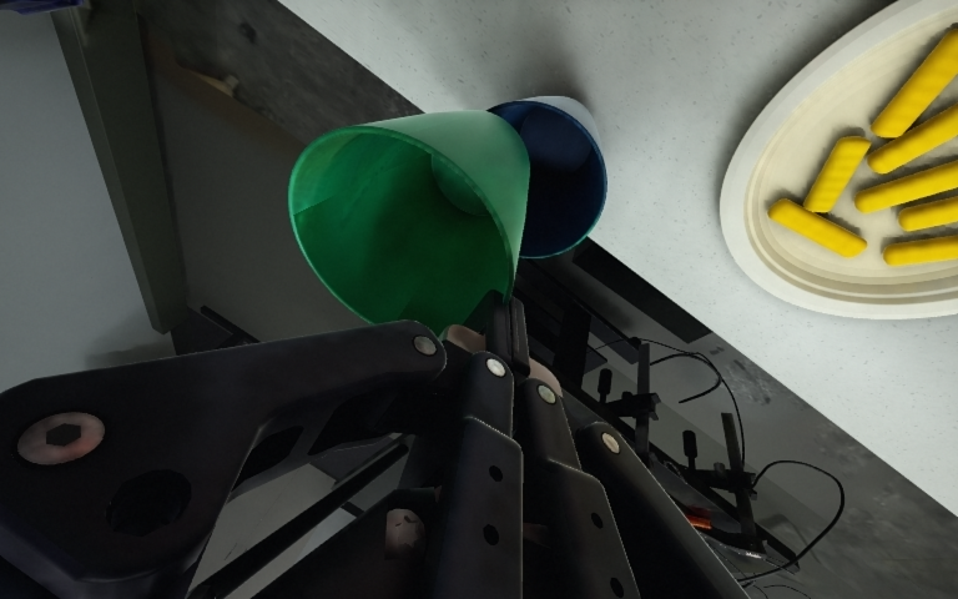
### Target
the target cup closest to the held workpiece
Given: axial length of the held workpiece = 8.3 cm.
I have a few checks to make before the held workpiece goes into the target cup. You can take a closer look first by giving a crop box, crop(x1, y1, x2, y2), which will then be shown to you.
crop(350, 0, 730, 380)
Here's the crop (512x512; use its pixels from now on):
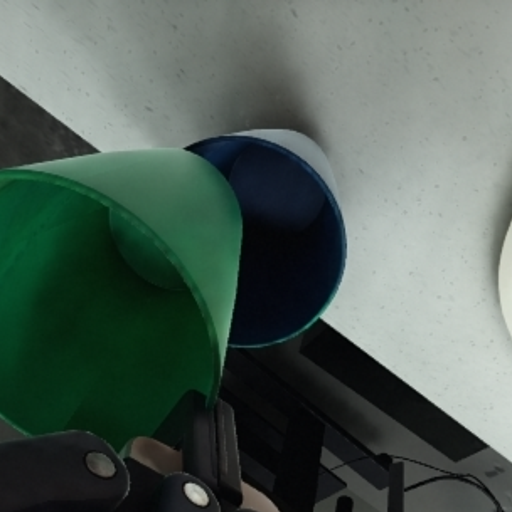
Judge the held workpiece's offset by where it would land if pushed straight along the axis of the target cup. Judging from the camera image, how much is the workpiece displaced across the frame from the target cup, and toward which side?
22 mm toward the left
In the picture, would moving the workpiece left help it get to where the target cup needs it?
No
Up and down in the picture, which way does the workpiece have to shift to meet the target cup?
Down
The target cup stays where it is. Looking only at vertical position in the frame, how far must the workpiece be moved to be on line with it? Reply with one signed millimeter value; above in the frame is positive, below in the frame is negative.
-9 mm
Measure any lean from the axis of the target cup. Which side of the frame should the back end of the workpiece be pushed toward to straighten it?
Left
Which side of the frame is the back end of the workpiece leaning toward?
Right
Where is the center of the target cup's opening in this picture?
(232, 256)
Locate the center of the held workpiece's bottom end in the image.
(172, 225)
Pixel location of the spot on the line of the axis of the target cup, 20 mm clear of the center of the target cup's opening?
(216, 279)
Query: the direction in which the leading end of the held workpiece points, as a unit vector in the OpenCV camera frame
[0.32, -0.61, 0.72]
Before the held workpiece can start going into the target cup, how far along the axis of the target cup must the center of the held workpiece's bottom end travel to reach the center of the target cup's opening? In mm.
2 mm
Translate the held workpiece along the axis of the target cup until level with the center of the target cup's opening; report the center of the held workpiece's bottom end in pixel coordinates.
(174, 223)
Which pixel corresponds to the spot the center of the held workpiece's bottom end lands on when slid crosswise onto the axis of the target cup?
(230, 258)
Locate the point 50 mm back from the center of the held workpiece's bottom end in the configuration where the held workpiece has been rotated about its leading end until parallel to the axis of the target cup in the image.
(112, 285)
